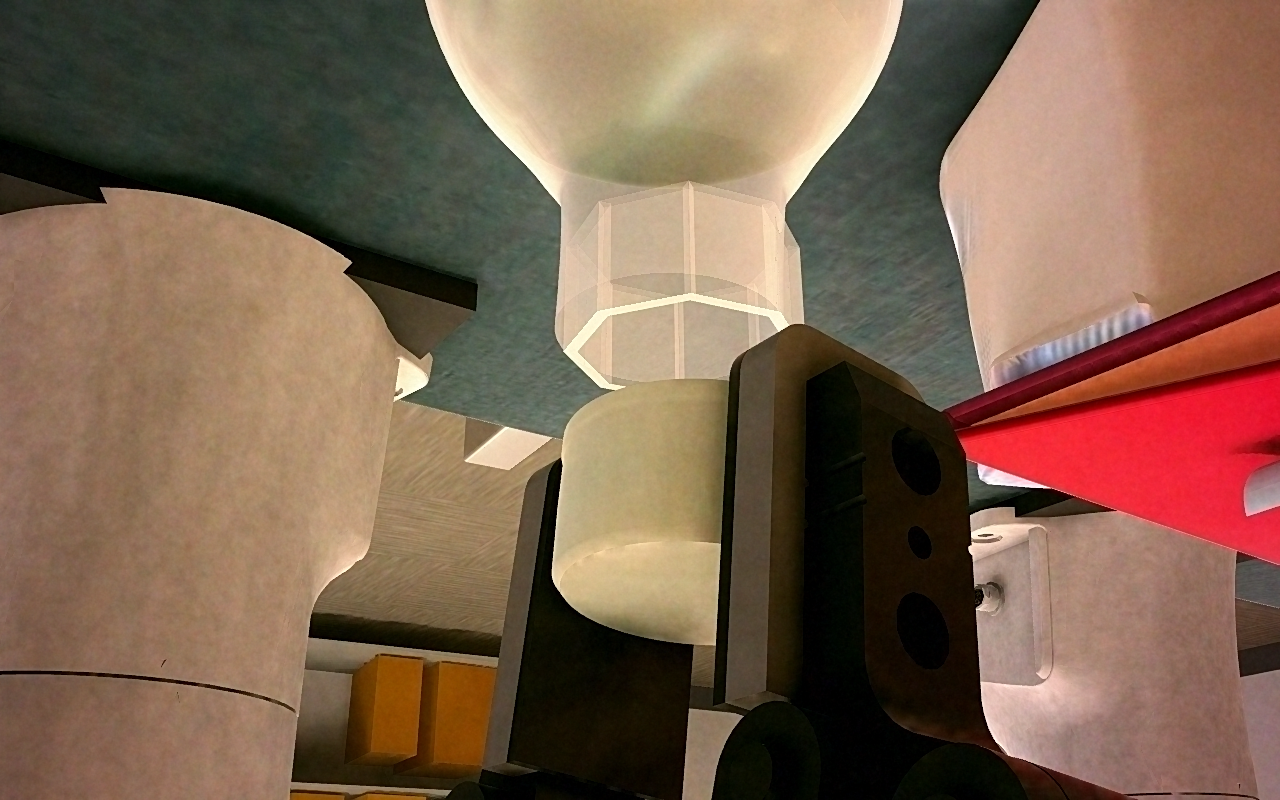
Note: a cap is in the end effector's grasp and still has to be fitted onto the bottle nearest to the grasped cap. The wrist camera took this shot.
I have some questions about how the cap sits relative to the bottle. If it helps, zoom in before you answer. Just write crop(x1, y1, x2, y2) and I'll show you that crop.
crop(450, 170, 1000, 720)
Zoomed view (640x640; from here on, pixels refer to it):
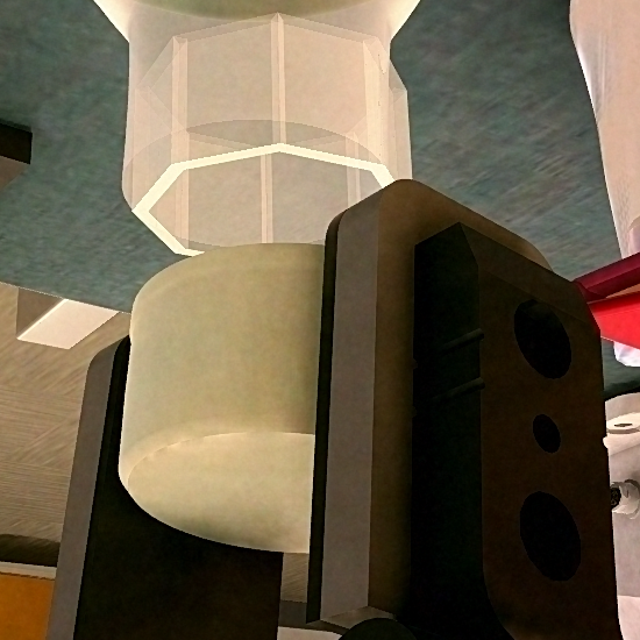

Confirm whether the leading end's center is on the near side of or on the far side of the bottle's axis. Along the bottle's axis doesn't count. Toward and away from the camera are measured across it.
Far side

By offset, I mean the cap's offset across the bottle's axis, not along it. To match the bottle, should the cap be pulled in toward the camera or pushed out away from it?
Pulled in

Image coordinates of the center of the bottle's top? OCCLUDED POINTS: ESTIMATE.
(273, 212)

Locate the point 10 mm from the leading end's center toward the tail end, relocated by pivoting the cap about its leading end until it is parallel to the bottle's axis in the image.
(299, 430)

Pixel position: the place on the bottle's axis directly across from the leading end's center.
(275, 302)

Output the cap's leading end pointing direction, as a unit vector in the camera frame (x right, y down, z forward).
[0.08, -0.86, 0.50]

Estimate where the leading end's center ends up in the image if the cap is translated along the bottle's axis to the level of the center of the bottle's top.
(295, 242)

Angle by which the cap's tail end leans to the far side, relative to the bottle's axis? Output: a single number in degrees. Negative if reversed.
-7

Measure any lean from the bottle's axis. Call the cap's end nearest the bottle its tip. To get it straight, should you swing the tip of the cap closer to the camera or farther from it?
closer

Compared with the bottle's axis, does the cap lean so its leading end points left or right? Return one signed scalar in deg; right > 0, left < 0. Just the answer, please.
+4

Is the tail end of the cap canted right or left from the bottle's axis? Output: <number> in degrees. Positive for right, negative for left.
-4

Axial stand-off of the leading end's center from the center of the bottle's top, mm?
9.2 mm

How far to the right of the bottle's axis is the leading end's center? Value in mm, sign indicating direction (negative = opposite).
+2.0

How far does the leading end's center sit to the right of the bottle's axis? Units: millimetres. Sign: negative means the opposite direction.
+2.0

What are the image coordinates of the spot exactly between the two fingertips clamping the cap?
(305, 362)

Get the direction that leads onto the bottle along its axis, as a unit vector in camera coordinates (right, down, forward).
[0.00, -0.91, 0.41]

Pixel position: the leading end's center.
(297, 329)

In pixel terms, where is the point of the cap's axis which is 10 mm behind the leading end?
(291, 426)

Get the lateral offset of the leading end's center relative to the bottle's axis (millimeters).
7.1
